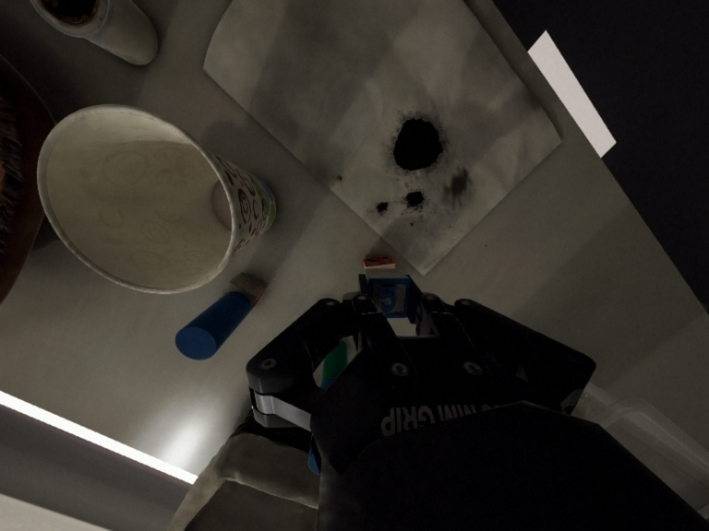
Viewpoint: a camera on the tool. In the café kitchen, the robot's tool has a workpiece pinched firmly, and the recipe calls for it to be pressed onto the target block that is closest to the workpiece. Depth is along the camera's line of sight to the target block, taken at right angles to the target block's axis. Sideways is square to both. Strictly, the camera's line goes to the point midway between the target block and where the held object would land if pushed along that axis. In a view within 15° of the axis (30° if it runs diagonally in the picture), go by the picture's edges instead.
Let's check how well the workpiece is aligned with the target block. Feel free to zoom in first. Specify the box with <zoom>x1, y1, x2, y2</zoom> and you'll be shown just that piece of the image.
<zoom>330, 220, 430, 320</zoom>
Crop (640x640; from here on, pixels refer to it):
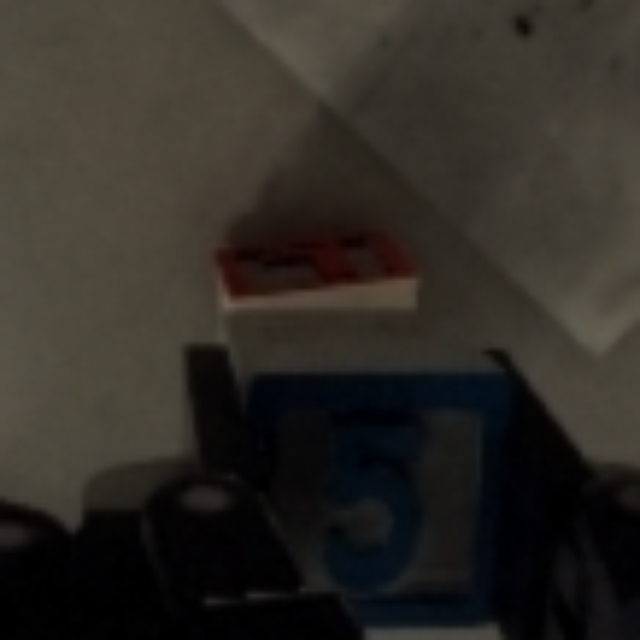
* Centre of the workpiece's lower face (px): (327, 420)
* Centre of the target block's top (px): (332, 381)
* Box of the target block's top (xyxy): [227, 275, 432, 482]
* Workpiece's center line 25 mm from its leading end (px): (366, 485)
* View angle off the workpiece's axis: 20°
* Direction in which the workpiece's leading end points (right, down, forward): [-0.05, -0.20, 0.98]
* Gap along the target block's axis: 29.8 mm
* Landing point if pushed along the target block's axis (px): (296, 344)

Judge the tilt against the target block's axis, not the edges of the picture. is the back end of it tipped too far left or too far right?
right

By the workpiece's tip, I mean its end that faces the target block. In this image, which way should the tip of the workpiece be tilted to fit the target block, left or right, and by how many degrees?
Right, 3 degrees

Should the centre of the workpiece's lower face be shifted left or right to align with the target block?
Right

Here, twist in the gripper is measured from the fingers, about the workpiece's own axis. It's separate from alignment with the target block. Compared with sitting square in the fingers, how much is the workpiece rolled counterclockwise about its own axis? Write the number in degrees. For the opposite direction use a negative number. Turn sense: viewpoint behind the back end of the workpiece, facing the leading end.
0

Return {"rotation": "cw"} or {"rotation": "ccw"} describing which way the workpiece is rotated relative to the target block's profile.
{"rotation": "cw"}

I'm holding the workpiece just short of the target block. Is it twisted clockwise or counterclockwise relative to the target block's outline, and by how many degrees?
Clockwise, 8 degrees.

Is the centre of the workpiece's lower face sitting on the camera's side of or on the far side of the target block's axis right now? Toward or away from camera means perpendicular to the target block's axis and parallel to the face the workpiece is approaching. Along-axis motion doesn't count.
Camera's side

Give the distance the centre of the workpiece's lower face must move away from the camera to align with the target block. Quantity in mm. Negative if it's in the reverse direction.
7.8
